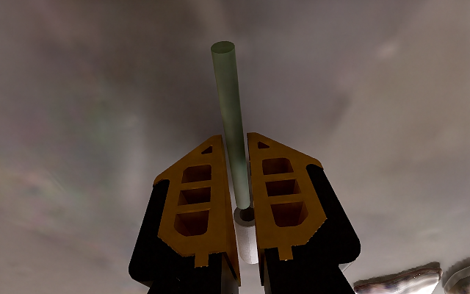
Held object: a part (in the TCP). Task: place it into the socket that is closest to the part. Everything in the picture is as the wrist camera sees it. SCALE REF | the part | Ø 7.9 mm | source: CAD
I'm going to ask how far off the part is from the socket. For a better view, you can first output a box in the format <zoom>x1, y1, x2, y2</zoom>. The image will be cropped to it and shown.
<zoom>180, 170, 280, 270</zoom>
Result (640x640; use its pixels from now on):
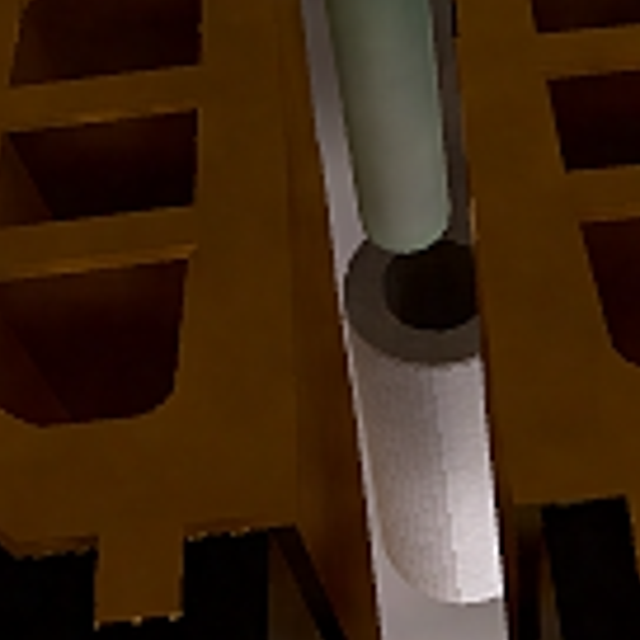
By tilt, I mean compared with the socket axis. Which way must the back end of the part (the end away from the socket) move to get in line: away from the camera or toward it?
Away from the camera
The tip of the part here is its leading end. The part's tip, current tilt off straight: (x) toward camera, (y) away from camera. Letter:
y
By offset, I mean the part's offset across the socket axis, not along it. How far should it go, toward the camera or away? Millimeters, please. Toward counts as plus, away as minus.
-1.8 mm
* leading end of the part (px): (404, 213)
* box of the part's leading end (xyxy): [359, 174, 449, 252]
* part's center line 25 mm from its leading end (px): (382, 44)
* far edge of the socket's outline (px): (430, 238)
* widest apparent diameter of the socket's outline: 112 px
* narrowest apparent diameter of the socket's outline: 92 px
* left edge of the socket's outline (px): (380, 290)
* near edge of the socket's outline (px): (442, 331)
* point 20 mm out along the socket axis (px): (421, 147)
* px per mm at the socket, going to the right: 10.7
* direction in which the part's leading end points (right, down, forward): [0.09, 0.67, 0.74]
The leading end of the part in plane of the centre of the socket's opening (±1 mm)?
no
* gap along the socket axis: 13.5 mm
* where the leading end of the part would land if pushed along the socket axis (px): (415, 302)
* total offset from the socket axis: 2.7 mm
